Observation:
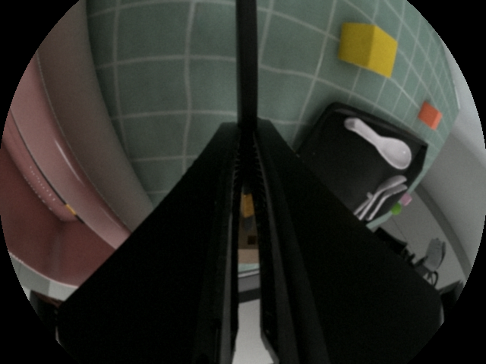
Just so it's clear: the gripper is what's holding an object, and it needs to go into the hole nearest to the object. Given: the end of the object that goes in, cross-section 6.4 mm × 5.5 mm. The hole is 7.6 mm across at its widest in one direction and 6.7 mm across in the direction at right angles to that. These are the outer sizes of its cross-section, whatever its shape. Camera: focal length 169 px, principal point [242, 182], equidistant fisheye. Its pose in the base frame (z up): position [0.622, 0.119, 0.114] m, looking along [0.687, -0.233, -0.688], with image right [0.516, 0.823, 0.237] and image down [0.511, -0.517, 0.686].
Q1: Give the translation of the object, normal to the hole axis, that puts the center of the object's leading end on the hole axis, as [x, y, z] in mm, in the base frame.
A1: [1.9, 3.1, 1.2]
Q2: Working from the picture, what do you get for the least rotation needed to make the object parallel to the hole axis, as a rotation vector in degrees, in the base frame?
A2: [-1, -1, -1]
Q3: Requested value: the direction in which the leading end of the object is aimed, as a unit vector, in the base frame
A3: [0.86, -0.51, -0.03]
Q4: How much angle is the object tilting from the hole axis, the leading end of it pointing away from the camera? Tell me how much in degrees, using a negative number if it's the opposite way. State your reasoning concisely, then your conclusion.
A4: Leading end at [246, 227]
50 mm back along its center line: [247, 165]
If it were straight, that would be at [247, 163]
The difference has a component of 2.3 px closer to the camera
At about 1.61 px/mm, that's 2.3 / 1.61 = 1.4 mm
Its rear end leans asin(1.4 / 50) = 2° that way, so its leading end points farther from the camera
Answer: 2
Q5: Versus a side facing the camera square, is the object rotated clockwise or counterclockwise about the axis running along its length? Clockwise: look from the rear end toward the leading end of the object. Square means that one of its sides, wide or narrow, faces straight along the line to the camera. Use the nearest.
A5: counterclockwise
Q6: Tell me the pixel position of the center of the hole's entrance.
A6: [251, 240]
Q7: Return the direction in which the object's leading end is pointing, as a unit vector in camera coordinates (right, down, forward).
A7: [0.01, 0.69, 0.73]
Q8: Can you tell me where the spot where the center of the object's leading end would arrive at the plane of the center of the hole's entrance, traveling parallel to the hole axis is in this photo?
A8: [246, 239]
